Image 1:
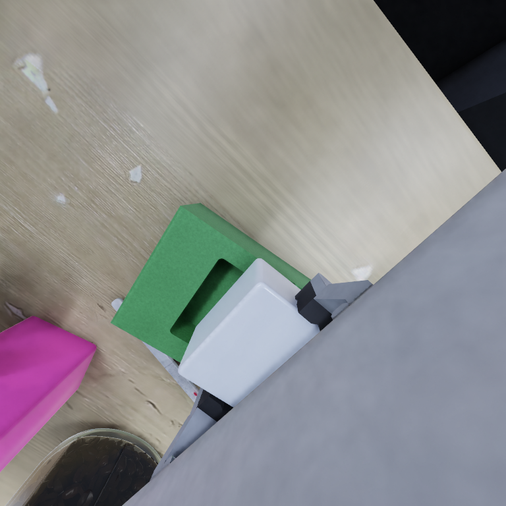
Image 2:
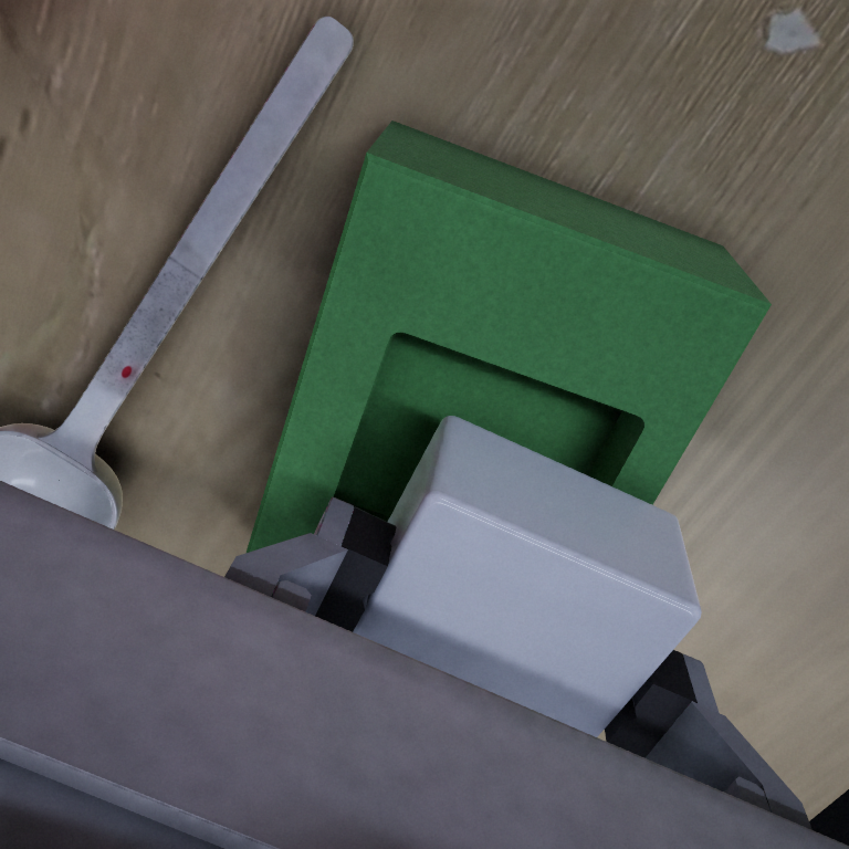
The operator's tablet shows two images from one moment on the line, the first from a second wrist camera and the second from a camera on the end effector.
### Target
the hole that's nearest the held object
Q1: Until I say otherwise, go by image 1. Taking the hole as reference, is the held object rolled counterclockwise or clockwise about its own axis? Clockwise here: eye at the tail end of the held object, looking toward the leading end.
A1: Clockwise
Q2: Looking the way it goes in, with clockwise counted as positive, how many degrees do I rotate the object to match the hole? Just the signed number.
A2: -5
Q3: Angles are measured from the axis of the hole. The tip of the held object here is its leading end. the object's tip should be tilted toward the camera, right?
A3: no
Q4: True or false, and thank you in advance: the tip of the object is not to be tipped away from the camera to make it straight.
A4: False
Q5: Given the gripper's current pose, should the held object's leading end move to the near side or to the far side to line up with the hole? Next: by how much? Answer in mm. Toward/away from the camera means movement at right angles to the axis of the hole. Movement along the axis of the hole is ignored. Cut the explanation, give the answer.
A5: 4 mm to the far side
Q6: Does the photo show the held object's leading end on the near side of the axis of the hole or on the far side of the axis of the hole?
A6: Near side
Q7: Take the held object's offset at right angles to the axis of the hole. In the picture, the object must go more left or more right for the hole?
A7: More left
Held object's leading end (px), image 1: (264, 323)
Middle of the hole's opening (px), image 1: (234, 322)
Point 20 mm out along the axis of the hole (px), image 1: (230, 345)
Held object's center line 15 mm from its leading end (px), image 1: (265, 342)
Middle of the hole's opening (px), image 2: (473, 482)
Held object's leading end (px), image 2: (506, 556)
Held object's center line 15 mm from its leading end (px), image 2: (503, 601)
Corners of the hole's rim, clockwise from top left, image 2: (392, 328), (649, 419), (542, 612), (318, 538)
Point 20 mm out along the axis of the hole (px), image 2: (470, 535)
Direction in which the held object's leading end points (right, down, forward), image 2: [0.12, -0.49, 0.86]
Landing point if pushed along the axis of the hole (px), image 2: (506, 540)
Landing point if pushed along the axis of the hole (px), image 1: (264, 317)
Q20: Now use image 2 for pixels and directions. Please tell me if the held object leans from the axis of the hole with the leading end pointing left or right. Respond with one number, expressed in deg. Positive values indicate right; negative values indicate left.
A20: +2
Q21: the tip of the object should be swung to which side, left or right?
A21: left
